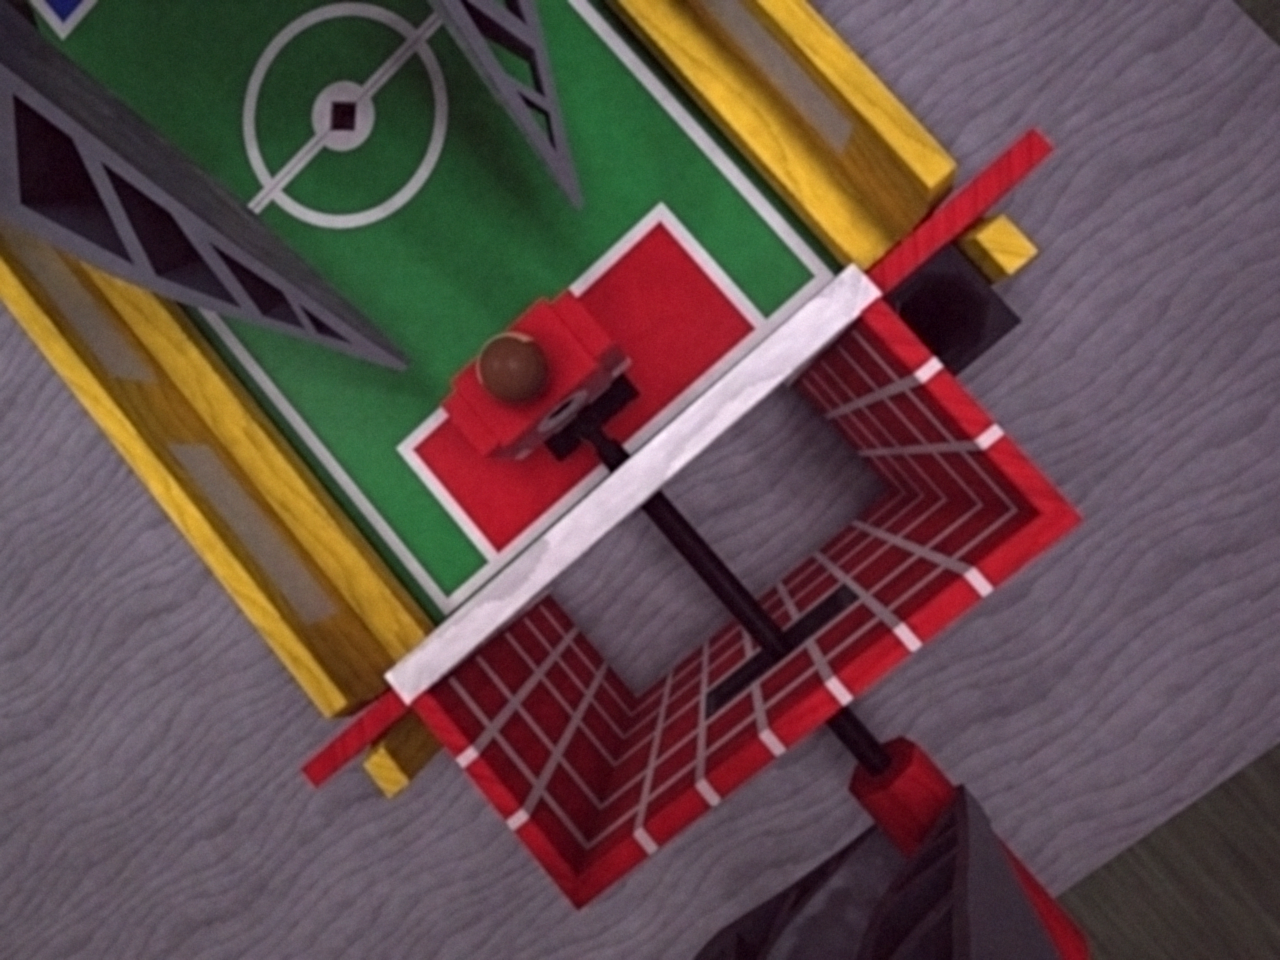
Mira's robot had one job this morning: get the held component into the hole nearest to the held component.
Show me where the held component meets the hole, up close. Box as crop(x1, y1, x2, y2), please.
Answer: crop(510, 350, 630, 470)
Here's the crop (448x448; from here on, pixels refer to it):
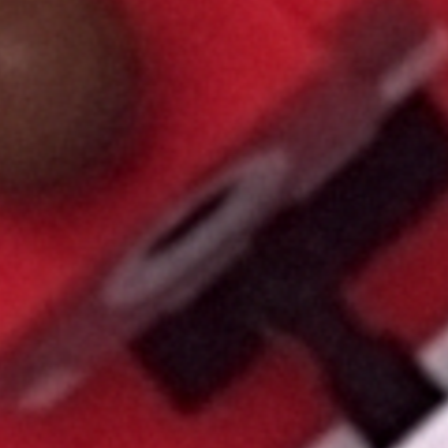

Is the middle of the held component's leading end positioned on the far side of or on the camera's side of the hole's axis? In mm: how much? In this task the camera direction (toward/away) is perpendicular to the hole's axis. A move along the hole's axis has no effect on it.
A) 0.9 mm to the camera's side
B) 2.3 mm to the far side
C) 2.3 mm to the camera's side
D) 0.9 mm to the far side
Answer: B

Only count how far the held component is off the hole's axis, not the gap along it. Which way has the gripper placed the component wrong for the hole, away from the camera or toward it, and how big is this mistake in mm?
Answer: Away from the camera, 2.3 mm.

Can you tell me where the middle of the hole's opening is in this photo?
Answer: (195, 228)

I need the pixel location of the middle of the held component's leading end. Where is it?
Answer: (256, 245)

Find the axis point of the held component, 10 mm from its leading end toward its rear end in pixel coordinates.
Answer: (379, 388)

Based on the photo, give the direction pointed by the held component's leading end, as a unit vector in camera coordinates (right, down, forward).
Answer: [-0.65, -0.75, 0.13]

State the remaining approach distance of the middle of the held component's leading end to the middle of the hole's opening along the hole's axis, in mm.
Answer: 2.2 mm

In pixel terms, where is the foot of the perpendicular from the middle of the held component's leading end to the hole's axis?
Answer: (224, 261)

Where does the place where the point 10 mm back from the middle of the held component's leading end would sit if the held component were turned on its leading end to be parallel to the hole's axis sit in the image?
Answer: (380, 390)
